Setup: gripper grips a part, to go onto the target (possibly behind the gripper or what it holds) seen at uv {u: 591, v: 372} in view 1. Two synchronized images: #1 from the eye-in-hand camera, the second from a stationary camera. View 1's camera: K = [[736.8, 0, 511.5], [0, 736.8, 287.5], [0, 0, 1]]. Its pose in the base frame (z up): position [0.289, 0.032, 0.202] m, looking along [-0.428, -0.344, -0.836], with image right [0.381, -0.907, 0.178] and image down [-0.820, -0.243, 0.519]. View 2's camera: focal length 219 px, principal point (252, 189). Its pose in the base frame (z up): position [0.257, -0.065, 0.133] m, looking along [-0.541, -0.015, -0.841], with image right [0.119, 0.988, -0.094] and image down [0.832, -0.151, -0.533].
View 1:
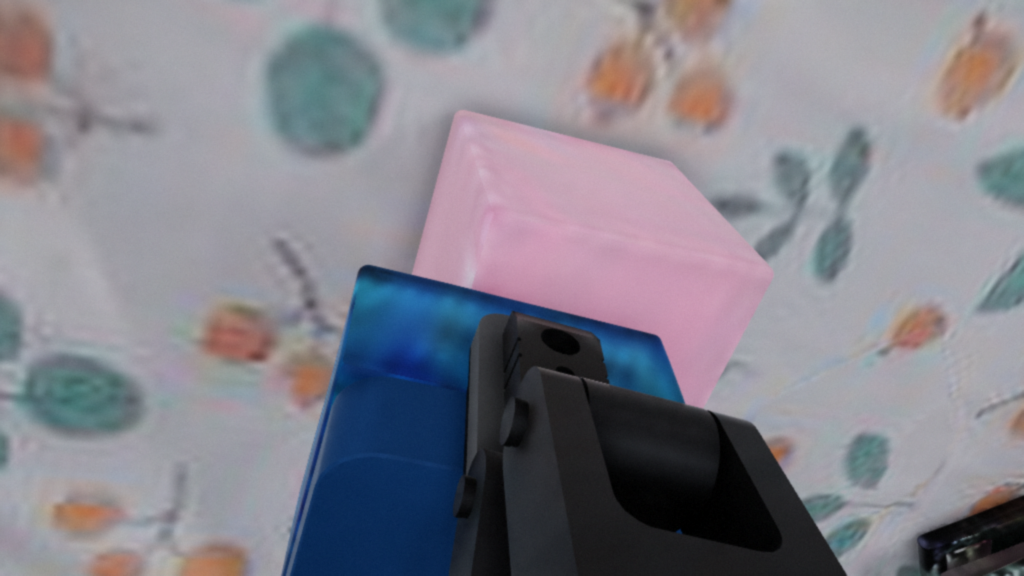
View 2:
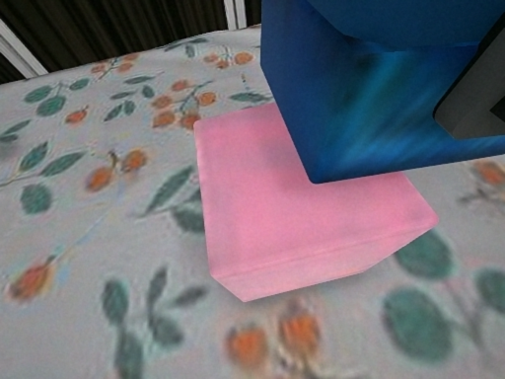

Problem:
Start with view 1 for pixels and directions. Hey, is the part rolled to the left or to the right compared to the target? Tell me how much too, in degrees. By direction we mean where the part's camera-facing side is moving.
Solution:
1.5 degrees right

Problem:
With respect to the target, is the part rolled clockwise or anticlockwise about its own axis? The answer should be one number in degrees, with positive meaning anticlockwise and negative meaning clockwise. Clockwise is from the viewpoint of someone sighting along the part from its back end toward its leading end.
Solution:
-1.5

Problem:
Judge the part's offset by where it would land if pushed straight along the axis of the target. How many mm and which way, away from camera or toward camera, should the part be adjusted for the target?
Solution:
8.2 mm away from the camera.

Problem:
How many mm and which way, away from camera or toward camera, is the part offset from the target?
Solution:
8.2 mm toward the camera.

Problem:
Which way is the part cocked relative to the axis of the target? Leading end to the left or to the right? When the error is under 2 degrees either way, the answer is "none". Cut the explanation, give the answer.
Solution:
Right

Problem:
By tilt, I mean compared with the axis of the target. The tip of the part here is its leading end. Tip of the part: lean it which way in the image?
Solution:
Left

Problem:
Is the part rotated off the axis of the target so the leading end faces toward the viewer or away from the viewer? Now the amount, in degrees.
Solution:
2.1 degrees away

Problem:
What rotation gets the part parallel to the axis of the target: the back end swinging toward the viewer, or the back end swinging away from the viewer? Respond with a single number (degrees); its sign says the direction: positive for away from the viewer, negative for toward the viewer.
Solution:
+2.1
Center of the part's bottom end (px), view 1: (471, 416)
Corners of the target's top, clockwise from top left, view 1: (493, 213), (781, 271), (663, 490), (413, 467)
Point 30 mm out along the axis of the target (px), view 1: (630, 463)
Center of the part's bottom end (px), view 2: (364, 102)
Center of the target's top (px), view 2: (291, 158)
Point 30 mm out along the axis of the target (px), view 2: (297, 82)
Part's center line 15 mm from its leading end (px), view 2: (385, 57)
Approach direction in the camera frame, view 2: [0.09, 0.53, 0.84]
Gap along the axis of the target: 11.0 mm
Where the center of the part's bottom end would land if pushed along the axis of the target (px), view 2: (354, 126)
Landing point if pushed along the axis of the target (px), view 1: (465, 384)

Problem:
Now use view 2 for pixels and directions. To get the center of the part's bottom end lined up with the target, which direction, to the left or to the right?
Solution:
Left

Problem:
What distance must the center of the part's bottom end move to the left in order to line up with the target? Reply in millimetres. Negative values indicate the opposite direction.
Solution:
+20.2
